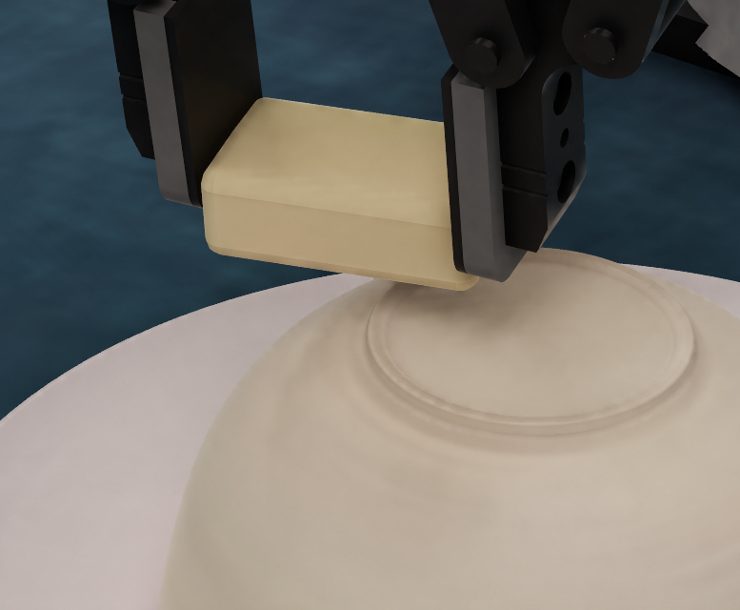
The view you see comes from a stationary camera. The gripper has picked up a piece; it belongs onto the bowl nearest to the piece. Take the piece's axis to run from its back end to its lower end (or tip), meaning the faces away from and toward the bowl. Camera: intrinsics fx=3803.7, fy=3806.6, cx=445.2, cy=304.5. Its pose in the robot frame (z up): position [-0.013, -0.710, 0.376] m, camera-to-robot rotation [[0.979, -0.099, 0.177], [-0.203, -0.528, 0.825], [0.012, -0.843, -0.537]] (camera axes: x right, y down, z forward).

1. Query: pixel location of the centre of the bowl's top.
(529, 336)

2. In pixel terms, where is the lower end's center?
(363, 234)

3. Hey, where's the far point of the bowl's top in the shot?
(527, 248)

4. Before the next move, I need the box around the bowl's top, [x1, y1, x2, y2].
[365, 249, 695, 429]

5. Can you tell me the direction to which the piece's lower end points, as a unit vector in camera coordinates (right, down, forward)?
[0.03, 0.81, 0.59]

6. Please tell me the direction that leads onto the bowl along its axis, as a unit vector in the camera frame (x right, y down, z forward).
[-0.01, 0.84, 0.54]

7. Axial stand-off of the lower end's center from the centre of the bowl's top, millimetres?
8.6 mm

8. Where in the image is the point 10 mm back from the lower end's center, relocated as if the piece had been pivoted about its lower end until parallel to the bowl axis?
(363, 177)

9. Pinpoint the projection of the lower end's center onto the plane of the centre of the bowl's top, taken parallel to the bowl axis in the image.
(363, 282)

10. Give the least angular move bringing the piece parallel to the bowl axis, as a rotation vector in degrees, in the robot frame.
[-3, 3, 0]

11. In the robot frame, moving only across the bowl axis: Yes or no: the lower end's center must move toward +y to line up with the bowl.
no

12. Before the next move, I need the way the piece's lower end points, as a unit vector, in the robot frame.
[0.05, 0.06, -1.00]

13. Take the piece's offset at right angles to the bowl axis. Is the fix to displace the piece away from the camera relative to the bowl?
No

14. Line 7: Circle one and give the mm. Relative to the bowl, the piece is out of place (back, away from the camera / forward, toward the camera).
Back, away from the camera, 14.6 mm

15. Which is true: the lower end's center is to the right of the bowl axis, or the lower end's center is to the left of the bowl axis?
left

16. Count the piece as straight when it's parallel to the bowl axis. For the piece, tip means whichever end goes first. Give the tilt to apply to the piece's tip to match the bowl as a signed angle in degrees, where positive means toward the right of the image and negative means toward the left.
-2°

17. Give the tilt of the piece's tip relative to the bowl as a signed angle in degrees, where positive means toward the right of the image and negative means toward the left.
+2°

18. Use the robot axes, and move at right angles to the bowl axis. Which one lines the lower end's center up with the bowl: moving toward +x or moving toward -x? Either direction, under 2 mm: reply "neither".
+x

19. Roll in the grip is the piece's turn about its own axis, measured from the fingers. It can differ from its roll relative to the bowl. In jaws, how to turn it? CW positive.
+9°

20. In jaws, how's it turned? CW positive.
-9°

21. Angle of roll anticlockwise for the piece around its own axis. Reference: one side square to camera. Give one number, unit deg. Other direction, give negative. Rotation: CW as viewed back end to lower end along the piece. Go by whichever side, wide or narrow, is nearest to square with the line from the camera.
-19

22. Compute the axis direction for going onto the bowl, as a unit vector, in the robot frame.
[0.00, 0.00, -1.00]

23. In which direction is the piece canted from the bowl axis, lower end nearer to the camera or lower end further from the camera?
further

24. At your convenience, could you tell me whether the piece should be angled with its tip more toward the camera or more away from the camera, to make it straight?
Toward
